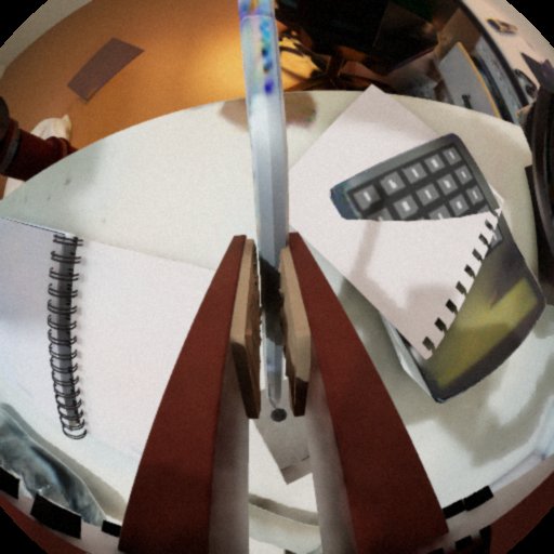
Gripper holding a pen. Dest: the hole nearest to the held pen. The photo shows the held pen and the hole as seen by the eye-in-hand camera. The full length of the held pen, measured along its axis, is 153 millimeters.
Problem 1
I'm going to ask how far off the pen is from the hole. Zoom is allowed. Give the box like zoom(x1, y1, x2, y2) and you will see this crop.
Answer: zoom(210, 350, 320, 460)
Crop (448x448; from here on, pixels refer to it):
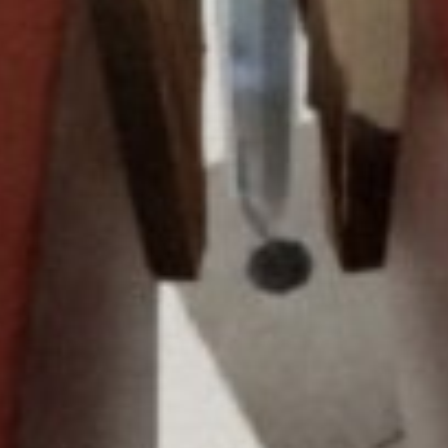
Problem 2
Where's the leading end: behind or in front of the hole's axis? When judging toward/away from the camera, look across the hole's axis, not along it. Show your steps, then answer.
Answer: Leading end at [267, 236], hole at [279, 265]
Gap along the axis ≈ 11.4 mm
Pushed straight in, it lands at [279, 282]
Its miss has a component of 16.6 px toward the viewer
Scale that way ≈ 6.08 px/mm
Offset = 16.6 / 6.08 = 2.7 mm
Answer: In front
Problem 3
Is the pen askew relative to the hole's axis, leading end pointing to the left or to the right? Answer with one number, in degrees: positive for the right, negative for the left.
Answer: -5
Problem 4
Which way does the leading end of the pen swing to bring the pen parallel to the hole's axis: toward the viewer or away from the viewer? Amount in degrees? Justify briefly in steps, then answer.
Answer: If it were straight, the pen would be seen about 35° from end-on
It's seen about 26° from end-on
Its back end leans 35 - 26 = 9° toward the viewer, so its leading end points away from the viewer
Answer: 9° toward
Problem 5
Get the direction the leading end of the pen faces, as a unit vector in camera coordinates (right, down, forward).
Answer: [0.03, 0.83, 0.56]
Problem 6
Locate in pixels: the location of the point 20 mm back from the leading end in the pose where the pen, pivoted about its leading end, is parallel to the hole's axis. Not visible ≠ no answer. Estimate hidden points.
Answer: [240, 137]
